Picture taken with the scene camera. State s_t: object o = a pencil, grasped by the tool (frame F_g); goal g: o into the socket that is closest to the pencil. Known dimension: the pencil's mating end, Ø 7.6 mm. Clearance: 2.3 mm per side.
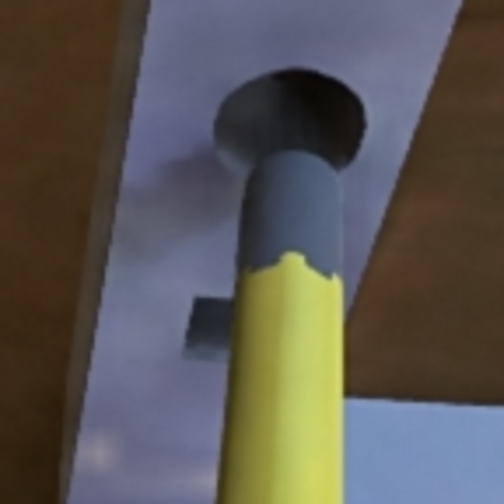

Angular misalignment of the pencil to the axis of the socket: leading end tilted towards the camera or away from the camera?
away
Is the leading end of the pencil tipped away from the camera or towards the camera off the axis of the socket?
away
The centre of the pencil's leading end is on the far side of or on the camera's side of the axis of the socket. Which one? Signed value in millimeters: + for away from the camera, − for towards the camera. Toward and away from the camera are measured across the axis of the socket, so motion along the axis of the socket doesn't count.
-0.5
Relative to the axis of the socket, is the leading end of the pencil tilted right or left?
right
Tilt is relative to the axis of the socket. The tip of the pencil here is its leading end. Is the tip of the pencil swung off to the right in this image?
Yes.
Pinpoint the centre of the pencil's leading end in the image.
x=292, y=188
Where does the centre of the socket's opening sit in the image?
x=288, y=131
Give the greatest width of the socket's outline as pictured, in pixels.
156
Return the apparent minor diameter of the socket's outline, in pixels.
118
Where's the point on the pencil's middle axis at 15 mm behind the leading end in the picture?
x=287, y=305
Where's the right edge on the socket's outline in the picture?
x=367, y=122
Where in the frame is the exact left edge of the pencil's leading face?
x=244, y=192
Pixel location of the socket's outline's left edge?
x=211, y=140
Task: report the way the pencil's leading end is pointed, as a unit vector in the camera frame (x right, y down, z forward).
[0.17, -0.64, 0.75]
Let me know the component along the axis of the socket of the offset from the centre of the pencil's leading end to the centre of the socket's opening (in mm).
7.5
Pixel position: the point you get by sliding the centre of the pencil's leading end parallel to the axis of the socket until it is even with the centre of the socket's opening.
x=287, y=126
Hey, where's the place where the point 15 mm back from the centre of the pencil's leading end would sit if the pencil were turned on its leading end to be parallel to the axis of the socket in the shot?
x=304, y=333
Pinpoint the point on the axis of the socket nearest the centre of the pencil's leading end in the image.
x=293, y=193
